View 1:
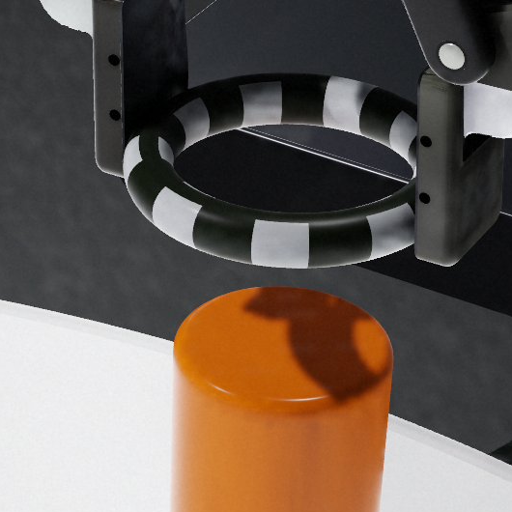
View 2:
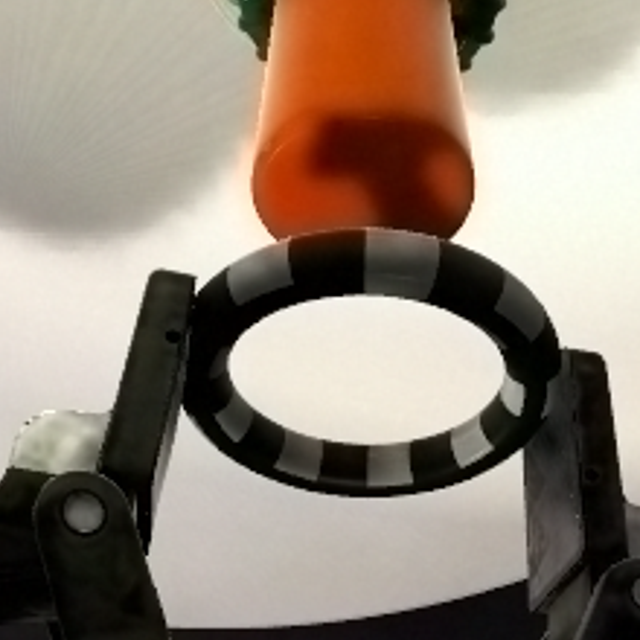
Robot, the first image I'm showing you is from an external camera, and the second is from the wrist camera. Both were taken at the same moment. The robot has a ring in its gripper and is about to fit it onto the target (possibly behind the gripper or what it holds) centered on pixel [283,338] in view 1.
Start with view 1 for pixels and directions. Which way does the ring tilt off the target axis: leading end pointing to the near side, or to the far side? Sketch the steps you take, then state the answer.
Leading end at (292, 190)
10 mm back along its center line: (294, 141)
If it were straight, that would be at (295, 142)
The difference has a component of 0.8 px to the far side
At about 2.89 px/mm, that's 0.8 / 2.89 = 0.3 mm
Its back end leans asin(0.3 / 10) = 2° that way, so its leading end points to the near side
=> Near side

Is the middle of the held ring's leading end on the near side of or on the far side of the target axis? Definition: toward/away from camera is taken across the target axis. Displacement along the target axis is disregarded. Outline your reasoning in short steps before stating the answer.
View 1: leading end at (292, 190), target at (283, 338)
View 2: leading end at (366, 354), target at (362, 202)
Let g be the gap along the axis, d the offset away from view 1's camera, and s the offset to the right in view 1
s ≈ 0.1 mm
In view 1 it looks 26.2 mm out along the axis: 0.83 g + 0.55 d = 26.2
In view 2 it looks 23.8 mm out along the axis: 0.68 g - 0.71 d - 0.17 s = 23.8
Solving: g = 32.9 mm, d = -2.0 mm
=> Near side

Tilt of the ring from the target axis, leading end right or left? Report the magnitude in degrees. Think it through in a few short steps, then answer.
Leading end at (292, 190)
10 mm back along its center line: (294, 141)
If it were straight, that would be at (295, 142)
The difference has a component of 1.0 px left
At about 5.69 px/mm, that's 1.0 / 5.69 = 0.2 mm
Its back end leans asin(0.2 / 10) = 1° that way, so its leading end points right
=> Right, 1°

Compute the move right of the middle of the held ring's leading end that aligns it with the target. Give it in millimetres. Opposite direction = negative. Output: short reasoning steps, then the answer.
Leading end at (292, 190), target at (283, 338)
Gap along the axis ≈ 32.8 mm
Pushed straight on, it lands at (284, 344)
Its miss has a component of 0.5 px right
Scale that way ≈ 5.48 px/mm
Offset = 0.5 / 5.48 = 0.1 mm
=> -0.1
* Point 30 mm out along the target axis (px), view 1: (291, 198)
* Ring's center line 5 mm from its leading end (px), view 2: (366, 379)
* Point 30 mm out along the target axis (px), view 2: (363, 333)
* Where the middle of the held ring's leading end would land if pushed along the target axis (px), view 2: (365, 210)

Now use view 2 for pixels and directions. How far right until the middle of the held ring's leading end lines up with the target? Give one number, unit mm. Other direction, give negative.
-0.5

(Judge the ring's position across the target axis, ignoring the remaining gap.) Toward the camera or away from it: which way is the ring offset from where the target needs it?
Away

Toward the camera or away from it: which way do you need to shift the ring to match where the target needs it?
Toward
